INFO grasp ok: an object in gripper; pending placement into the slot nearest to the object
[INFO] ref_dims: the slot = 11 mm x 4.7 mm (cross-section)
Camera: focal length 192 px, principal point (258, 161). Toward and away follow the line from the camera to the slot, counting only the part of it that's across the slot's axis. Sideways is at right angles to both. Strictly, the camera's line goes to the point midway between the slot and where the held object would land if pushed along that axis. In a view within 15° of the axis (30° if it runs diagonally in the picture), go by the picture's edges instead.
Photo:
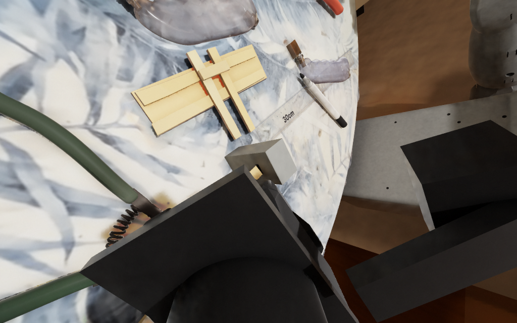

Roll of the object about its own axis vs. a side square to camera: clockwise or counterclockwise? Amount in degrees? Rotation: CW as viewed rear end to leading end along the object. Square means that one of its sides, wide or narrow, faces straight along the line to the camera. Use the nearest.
Hard to tell from this view: probably between 16 deg clockwise and 25 deg counterclockwise. I'd look again from closer, or from another side.

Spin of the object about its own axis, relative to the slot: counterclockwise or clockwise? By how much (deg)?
Unclear from this view: probably between 9 deg counterclockwise and 50 deg counterclockwise. I'd look again from closer, or from another side.

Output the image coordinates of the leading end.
(259, 170)

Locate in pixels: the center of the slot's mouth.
(259, 169)

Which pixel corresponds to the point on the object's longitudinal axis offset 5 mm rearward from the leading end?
(255, 173)

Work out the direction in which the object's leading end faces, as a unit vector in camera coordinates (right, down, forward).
[0.67, -0.63, 0.40]

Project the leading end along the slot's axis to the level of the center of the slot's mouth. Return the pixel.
(259, 169)

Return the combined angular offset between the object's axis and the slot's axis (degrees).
9 deg
